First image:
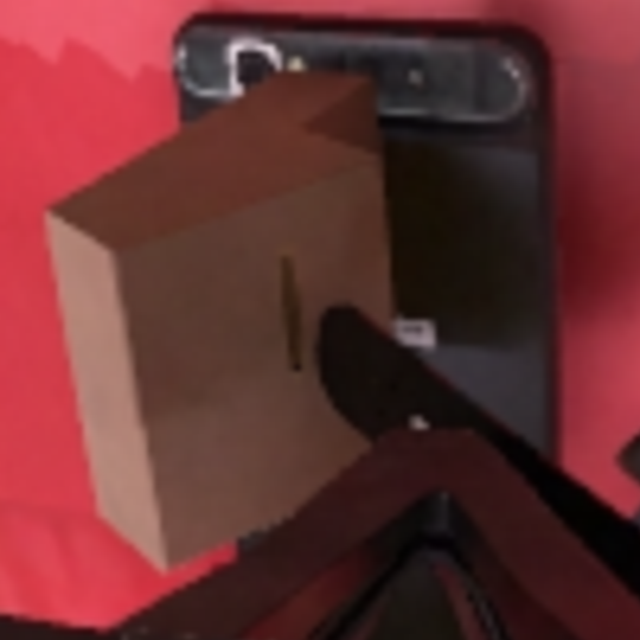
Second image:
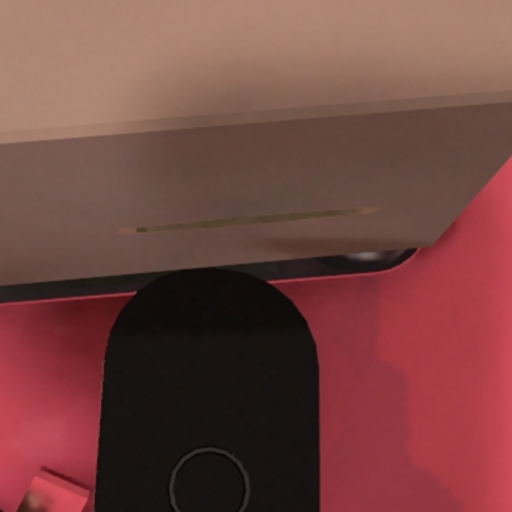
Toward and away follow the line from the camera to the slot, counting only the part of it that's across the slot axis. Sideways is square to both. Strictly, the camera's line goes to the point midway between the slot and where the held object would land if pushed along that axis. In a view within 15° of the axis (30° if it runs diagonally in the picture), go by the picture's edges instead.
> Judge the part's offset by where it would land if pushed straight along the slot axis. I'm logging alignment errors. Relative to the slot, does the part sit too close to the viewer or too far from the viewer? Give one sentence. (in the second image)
It sits too far from the viewer.
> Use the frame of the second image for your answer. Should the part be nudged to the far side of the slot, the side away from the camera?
No
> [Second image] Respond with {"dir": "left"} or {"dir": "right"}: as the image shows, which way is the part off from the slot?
{"dir": "left"}
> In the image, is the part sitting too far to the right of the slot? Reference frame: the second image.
No
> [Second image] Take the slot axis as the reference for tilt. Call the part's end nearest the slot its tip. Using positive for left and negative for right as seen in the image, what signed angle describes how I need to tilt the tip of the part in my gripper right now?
6.6°
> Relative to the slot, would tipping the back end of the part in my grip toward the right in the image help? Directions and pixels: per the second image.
Yes
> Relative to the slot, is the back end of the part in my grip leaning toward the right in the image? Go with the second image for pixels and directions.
No
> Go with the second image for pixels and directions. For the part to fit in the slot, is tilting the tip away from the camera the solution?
No
